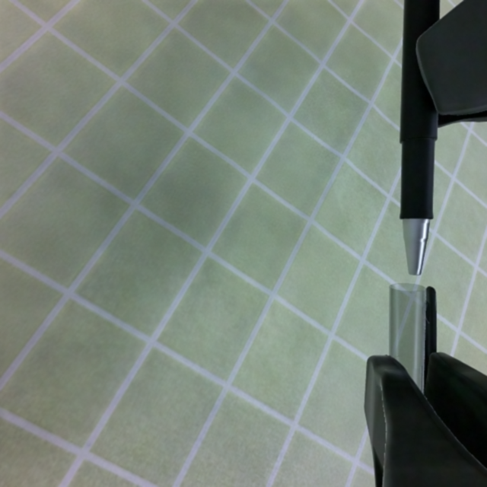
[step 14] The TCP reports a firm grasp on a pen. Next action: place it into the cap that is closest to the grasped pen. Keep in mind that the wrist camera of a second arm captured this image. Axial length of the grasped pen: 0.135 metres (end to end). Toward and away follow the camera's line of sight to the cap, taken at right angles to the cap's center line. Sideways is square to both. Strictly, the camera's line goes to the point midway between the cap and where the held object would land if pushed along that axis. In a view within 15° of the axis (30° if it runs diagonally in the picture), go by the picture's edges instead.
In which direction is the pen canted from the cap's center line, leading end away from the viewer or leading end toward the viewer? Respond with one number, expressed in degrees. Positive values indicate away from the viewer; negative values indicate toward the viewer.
-6

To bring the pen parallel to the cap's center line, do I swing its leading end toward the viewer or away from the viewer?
away

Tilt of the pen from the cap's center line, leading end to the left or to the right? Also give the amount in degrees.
0°

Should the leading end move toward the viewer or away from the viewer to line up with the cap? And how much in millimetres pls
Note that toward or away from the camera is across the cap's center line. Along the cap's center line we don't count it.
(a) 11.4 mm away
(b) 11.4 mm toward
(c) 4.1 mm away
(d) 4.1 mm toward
c

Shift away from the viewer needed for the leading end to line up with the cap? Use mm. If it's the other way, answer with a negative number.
4.1

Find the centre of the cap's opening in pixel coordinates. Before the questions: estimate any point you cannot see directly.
(407, 287)

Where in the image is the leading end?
(414, 274)

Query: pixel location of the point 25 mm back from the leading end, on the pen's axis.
(417, 184)

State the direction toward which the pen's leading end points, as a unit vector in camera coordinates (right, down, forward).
[-0.01, 1.00, 0.03]

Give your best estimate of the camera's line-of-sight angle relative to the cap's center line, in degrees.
76

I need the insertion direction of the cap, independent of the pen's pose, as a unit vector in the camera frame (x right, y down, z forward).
[0.04, 0.99, 0.13]

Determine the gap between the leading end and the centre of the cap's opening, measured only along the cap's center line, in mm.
4.6

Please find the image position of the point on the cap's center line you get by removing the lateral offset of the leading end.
(407, 271)
